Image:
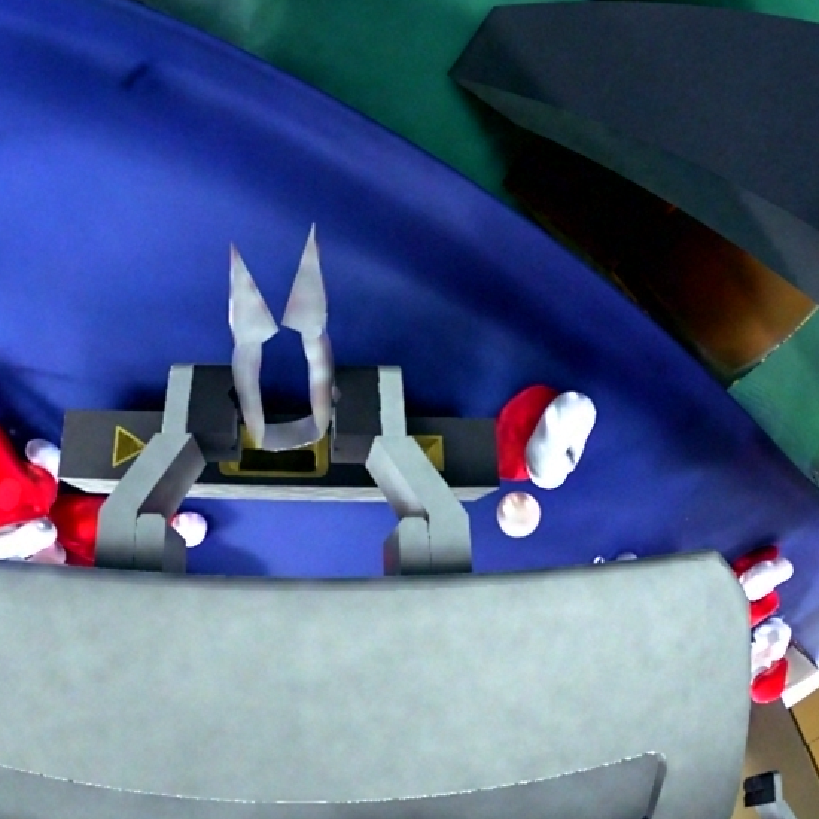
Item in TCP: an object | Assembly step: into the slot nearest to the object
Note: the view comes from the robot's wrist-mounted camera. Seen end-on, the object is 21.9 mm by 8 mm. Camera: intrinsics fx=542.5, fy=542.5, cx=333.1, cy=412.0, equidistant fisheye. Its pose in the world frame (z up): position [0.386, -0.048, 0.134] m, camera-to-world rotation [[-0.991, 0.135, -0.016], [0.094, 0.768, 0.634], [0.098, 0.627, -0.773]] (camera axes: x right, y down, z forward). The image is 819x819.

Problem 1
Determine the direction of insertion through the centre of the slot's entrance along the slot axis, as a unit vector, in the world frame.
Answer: [0.08, 0.83, -0.55]
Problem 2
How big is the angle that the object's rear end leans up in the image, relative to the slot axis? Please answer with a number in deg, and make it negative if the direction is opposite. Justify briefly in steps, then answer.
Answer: Leading end at (289, 436)
50 mm back along its center line: (284, 372)
If it were straight, that would be at (284, 375)
The difference has a component of 2.5 px up in the image
At about 4.42 px/mm, that's 2.5 / 4.42 = 0.6 mm
Its rear end leans asin(0.6 / 50) = 1° that way, so its leading end points down in the image
Answer: 1
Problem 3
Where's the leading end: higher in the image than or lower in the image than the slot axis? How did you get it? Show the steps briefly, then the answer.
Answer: Leading end at (289, 436), slot at (273, 450)
Gap along the axis ≈ 2.2 mm
Pushed straight in, it lands at (289, 438)
Its miss has a component of 12.8 px up in the image
Scale that way ≈ 3.22 px/mm
Offset = 12.8 / 3.22 = 4.0 mm
Answer: Higher
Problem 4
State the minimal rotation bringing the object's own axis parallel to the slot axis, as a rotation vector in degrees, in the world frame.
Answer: [-1, 0, 0]
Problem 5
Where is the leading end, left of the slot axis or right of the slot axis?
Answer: Right
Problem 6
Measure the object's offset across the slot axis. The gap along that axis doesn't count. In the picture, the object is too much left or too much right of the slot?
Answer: Too much right
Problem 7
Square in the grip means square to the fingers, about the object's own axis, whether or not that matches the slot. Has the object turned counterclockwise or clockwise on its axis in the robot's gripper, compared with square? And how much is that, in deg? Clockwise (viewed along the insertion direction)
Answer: Counterclockwise, 11°
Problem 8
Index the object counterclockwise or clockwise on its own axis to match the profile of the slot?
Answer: Clockwise
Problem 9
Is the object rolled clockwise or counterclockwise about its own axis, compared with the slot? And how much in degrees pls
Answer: Counterclockwise, 11°
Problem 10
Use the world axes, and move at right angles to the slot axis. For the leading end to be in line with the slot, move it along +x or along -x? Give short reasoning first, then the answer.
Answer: Move right ≈ -4.8 mm, along [-0.99, 0.14, 0.07]
Move down in the image ≈ 4.0 mm, along [0.13, 0.54, 0.83]
x: -4.8 × -0.99 + 4.0 × 0.13 = 5.3 mm
Answer: +x
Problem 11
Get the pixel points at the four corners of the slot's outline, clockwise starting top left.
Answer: (231, 429), (317, 431), (317, 471), (228, 469)
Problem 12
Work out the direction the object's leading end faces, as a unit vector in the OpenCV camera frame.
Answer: [-0.05, 0.31, 0.95]
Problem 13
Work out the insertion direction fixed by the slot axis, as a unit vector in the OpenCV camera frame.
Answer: [-0.06, 0.30, 0.95]
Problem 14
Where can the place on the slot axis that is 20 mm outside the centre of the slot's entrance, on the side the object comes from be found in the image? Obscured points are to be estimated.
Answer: (269, 433)
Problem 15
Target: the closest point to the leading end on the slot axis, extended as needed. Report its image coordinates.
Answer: (273, 448)
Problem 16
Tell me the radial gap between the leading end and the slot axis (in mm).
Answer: 6.2 mm
